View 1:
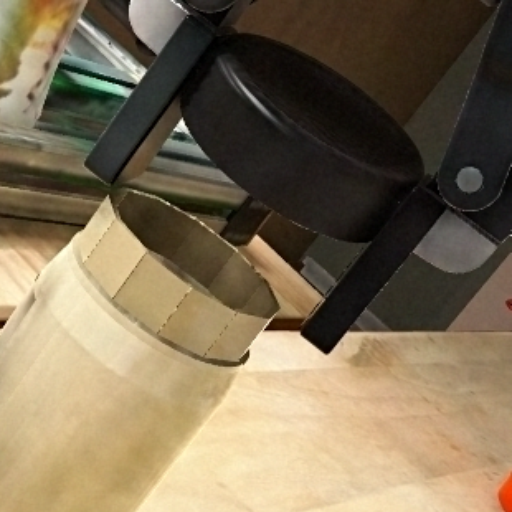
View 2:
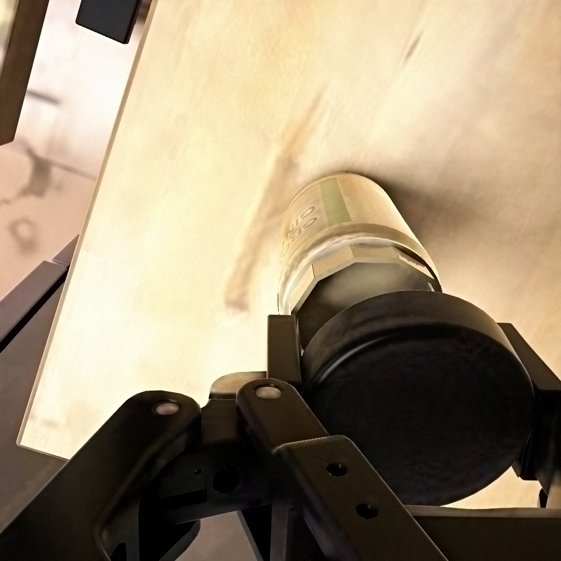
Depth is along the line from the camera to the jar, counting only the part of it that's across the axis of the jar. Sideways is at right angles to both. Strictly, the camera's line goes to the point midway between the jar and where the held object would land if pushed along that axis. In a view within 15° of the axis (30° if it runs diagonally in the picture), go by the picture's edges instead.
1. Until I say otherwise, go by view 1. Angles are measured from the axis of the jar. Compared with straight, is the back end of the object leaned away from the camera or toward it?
Toward the camera

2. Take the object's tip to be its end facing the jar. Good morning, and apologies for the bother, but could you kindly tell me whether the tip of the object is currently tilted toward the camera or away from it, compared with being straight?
Away

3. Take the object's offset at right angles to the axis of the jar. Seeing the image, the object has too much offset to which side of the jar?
The right

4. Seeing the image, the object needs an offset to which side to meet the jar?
The left

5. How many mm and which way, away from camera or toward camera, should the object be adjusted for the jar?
0.8 mm away from the camera.
